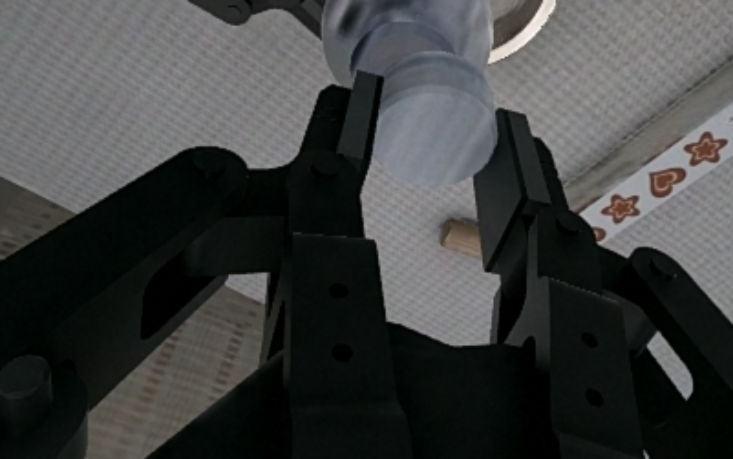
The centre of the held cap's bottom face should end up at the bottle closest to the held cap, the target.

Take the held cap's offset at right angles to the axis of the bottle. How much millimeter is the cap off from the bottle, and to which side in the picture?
8.4 mm to the right

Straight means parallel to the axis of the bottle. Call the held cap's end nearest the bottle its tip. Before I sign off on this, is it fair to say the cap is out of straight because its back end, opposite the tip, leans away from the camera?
Yes
